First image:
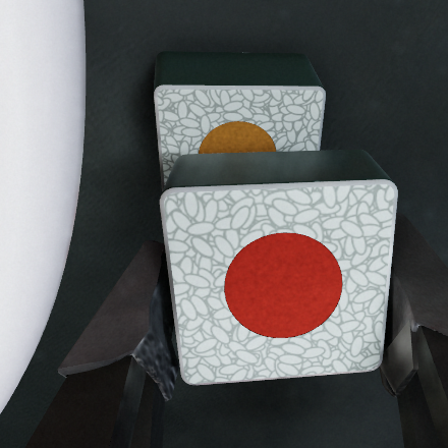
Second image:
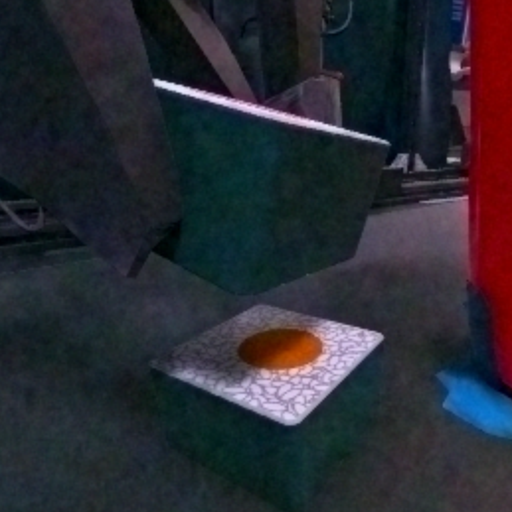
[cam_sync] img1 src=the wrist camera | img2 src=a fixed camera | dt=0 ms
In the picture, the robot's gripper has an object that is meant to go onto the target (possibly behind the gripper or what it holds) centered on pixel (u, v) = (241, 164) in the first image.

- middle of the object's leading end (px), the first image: [276, 240]
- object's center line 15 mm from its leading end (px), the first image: [279, 273]
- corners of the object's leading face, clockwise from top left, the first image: [173, 153], [371, 148], [362, 316], [190, 324]
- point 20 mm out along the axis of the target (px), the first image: [250, 214]
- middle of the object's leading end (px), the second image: [229, 236]
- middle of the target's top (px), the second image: [272, 346]
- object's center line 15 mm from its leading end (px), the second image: [242, 147]
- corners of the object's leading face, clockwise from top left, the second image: [60, 207], [221, 201], [358, 257], [243, 302]
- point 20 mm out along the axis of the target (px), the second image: [265, 253]
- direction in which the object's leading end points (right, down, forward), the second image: [-0.25, 0.85, 0.46]
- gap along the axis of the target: 24 mm
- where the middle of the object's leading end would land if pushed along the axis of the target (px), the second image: [242, 351]
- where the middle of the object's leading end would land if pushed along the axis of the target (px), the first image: [261, 179]
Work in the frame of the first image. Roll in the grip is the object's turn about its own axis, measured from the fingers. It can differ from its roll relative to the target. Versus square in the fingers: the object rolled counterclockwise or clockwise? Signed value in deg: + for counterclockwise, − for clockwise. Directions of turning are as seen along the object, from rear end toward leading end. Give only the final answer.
-1.0
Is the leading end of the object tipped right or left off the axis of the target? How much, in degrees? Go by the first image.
3.0° right
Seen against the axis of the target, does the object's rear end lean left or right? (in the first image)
left
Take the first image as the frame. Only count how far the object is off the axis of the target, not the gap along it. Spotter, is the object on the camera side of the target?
No
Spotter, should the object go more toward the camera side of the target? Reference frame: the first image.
Yes
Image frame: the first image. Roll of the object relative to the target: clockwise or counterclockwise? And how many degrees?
3.0° counterclockwise
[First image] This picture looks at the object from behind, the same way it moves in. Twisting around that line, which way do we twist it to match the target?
Clockwise.
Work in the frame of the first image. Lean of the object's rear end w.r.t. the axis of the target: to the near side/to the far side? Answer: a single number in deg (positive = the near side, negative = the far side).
15.9
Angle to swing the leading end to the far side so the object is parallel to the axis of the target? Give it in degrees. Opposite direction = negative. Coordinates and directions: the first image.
-15.9
